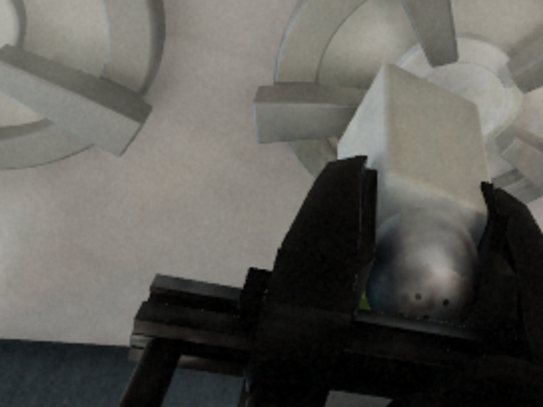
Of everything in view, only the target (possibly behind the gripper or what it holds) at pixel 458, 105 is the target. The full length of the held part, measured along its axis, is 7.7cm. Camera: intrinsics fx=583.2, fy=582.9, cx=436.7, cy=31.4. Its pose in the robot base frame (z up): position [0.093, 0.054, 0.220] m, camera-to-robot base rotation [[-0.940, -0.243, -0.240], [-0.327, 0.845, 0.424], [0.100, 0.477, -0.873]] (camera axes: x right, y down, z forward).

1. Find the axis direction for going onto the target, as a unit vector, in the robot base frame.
[0.00, 0.00, -1.00]

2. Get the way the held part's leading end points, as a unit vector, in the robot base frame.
[-0.07, 0.14, -0.99]

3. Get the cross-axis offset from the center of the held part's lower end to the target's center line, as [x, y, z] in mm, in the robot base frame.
[-20.1, -0.1, 0.0]
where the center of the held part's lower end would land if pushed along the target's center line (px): (405, 93)
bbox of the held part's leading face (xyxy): [335, 59, 480, 187]

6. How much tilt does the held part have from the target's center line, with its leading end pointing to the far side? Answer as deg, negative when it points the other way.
+9

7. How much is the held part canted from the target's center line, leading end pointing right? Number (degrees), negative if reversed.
0

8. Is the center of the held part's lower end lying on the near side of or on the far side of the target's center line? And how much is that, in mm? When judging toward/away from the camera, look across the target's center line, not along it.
8.8 mm to the near side

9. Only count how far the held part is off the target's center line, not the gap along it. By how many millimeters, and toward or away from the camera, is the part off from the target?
8.8 mm toward the camera.
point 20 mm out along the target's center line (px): (466, 141)
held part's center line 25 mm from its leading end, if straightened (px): (412, 180)

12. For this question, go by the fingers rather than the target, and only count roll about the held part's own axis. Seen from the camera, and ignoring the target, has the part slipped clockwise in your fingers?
Yes

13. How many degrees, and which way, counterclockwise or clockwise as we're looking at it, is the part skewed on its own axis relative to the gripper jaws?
13 degrees clockwise

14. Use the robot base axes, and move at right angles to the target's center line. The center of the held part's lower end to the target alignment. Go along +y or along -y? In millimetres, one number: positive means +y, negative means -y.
-0.1

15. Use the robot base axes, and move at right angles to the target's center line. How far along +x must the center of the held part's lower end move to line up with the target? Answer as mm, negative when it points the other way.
-20.1
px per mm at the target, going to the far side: 2.2

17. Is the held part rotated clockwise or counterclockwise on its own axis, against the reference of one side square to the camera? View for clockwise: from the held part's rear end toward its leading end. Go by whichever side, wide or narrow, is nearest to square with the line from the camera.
clockwise
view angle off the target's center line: 37 deg
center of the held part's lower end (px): (408, 126)
